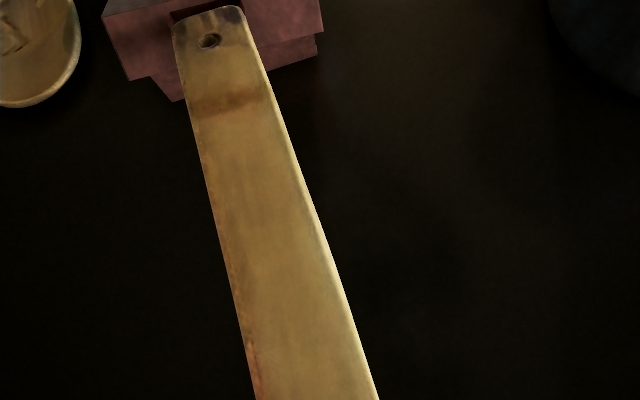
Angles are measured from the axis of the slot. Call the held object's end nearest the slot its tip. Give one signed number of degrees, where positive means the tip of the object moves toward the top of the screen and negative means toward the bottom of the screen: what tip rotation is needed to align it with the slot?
-18

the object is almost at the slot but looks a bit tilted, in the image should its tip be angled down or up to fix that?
its tip should be angled down.

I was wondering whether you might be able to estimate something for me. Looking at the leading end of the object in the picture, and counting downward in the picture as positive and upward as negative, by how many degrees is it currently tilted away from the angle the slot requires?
-18°

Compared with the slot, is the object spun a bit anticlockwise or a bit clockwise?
anticlockwise

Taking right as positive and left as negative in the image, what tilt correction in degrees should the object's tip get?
4°

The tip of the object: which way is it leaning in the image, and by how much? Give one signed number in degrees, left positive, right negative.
4°

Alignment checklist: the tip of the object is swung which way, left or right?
left
